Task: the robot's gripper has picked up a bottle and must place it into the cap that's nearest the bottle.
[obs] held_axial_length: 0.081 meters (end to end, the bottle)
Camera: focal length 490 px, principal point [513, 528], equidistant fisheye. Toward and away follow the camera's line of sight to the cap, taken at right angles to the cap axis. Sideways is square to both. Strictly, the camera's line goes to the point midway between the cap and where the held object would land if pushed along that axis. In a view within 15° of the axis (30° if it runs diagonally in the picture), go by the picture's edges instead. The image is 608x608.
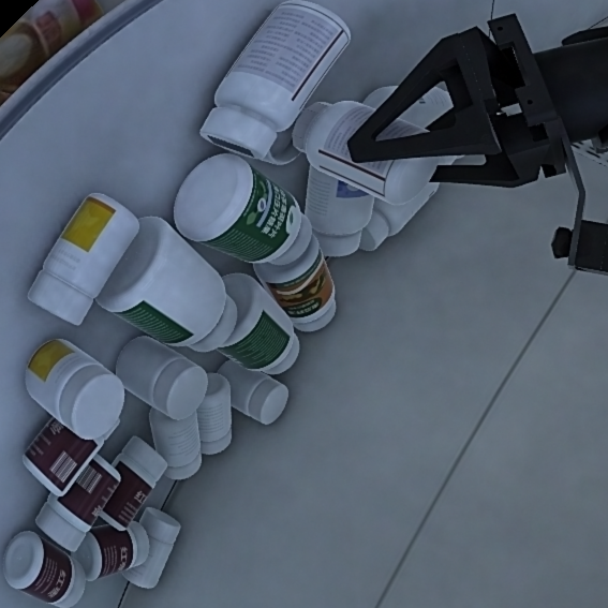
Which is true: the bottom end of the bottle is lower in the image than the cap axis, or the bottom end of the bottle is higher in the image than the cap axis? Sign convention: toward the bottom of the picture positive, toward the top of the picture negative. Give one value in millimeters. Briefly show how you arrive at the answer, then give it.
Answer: Leading end at [312, 126], cap at [290, 135]
Gap along the axis ≈ 9.3 mm
Pushed straight in, it lands at [301, 123]
Its miss has a component of 14.0 px toward the top of the picture
Scale that way ≈ 1.58 px/mm
Offset = 14.0 / 1.58 = 8.9 mm
Answer: -8.9

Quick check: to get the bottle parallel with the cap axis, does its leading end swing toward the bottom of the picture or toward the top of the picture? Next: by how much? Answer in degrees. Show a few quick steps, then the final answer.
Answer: Leading end at [312, 126]
50 mm back along its center line: [375, 151]
If it were straight, that would be at [378, 144]
The difference has a component of 8.3 px toward the bottom of the picture
At about 1.7 px/mm, that's 8.3 / 1.7 = 4.9 mm
Its rear end leans asin(4.9 / 50) = 6° that way, so its leading end points toward the top of the picture
Answer: down, 6 deg
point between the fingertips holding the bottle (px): [369, 163]
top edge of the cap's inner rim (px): [301, 109]
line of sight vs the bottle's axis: 53 deg
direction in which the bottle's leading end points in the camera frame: [-0.83, -0.54, -0.13]
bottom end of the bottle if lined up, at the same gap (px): [301, 138]
